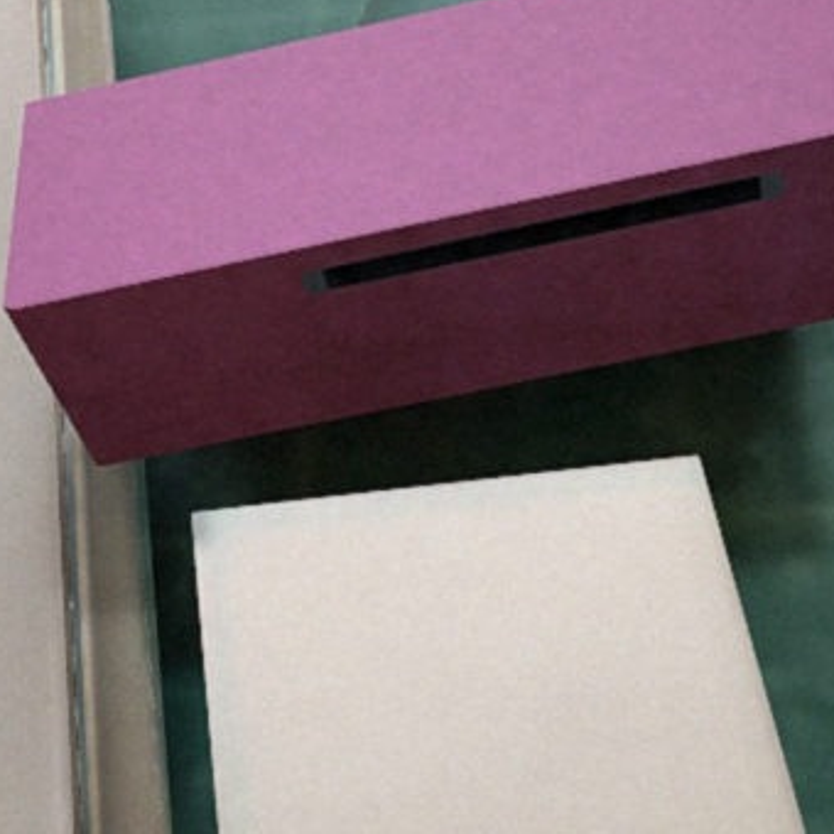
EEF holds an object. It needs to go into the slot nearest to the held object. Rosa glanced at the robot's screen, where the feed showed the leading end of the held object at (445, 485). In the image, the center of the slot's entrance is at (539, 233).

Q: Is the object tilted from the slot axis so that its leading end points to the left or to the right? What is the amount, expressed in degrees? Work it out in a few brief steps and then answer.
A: Leading end at (445, 485)
20 mm back along its center line: (484, 697)
If it were straight, that would be at (467, 692)
The difference has a component of 16.5 px to the right
At about 13.03 px/mm, that's 16.5 / 13.03 = 1.3 mm
Its rear end leans asin(1.3 / 20) = 4° that way, so its leading end points to the left
Final answer: left, 4°

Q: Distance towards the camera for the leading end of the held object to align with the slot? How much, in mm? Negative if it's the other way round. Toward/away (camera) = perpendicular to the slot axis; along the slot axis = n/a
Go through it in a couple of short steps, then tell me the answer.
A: Leading end at (445, 485), slot at (539, 233)
Gap along the axis ≈ 32.1 mm
Pushed straight in, it lands at (417, 219)
Its miss has a component of 30.8 px nearer to the camera
Scale that way ≈ 7.4 px/mm
Offset = 30.8 / 7.4 = 4.2 mm
Final answer: -4.2

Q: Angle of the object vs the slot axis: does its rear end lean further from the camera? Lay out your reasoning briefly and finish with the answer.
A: If it were straight, the object would be seen about 53° from end-on
It's seen about 56° from end-on
Its rear end leans 56 - 53 = 3° further from the camera, so its leading end points nearer to the camera
Final answer: yes

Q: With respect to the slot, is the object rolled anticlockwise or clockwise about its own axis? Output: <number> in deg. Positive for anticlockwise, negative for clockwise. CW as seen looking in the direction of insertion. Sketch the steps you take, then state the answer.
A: Across its leading end, its midline runs from (192, 519) to (693, 451)
Matched to the slot, that would run from (202, 544) to (693, 424)
So it's rolled about 11° clockwise
Final answer: -11
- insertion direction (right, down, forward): [-0.07, -0.74, 0.67]
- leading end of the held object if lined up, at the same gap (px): (583, 496)
